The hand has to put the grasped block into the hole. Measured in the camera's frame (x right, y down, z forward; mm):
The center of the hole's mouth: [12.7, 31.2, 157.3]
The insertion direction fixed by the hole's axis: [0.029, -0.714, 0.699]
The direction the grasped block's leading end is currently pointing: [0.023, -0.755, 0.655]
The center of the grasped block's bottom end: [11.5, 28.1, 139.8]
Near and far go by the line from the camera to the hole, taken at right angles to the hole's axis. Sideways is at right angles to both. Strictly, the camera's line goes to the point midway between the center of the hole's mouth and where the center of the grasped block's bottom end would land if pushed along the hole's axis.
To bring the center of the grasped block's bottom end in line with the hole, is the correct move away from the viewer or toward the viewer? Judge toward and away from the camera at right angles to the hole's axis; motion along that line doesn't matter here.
Away

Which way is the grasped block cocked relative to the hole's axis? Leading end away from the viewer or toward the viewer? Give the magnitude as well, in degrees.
Toward, 3.5°

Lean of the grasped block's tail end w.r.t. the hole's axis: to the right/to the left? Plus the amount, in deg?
Right, 0.1°
